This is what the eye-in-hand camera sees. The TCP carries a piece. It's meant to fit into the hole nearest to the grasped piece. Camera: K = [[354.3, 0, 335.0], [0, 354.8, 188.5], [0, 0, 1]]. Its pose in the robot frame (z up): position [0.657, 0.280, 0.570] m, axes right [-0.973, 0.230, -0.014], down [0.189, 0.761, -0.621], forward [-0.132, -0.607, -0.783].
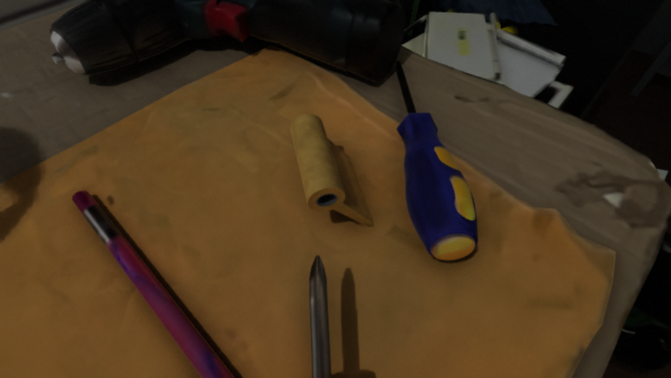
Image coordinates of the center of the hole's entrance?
(326, 200)
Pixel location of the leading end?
(317, 255)
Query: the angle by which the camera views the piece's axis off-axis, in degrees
70°
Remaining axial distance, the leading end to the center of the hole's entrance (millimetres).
26 mm
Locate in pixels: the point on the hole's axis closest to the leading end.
(342, 256)
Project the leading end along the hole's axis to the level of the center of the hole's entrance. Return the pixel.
(304, 197)
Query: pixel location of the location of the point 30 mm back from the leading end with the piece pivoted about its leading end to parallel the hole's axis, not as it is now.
(338, 345)
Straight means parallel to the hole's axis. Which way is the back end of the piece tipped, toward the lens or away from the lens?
Away from the lens
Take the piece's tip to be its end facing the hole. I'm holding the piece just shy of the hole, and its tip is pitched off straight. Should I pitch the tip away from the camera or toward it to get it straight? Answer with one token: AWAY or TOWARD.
AWAY
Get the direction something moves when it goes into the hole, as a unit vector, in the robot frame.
[0.00, -1.00, 0.00]
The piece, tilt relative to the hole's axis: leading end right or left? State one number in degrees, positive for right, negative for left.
12
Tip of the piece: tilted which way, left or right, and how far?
12° to the right
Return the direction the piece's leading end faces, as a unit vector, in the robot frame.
[-0.19, -0.97, 0.14]
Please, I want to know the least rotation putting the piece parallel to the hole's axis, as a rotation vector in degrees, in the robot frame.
[8, 0, 11]
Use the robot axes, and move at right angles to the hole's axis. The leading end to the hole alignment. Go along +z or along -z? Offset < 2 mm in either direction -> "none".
-z
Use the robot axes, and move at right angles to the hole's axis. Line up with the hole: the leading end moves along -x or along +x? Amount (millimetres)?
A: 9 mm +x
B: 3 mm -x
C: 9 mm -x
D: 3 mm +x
C
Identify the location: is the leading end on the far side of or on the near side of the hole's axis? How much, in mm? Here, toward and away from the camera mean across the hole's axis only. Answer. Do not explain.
near side, 5 mm
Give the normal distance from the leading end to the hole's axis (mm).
10 mm
